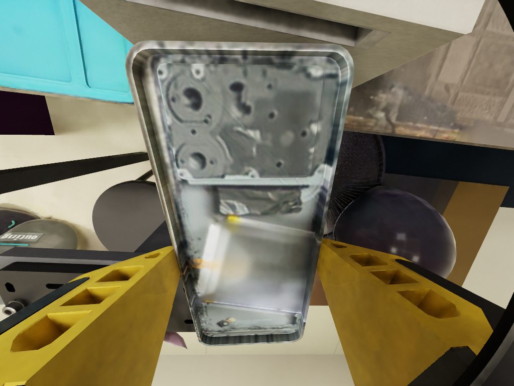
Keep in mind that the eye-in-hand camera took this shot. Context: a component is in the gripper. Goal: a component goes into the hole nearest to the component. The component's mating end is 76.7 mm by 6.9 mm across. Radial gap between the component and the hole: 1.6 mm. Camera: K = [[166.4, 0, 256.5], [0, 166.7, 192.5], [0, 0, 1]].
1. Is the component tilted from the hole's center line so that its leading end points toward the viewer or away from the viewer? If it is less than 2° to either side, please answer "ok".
Toward

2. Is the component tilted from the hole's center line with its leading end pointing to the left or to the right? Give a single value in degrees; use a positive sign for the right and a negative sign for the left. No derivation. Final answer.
-8
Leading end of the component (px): (243, 46)
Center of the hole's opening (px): (247, 14)
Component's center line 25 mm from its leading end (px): (245, 126)
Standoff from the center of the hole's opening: 8.4 mm
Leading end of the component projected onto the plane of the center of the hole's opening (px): (246, 14)
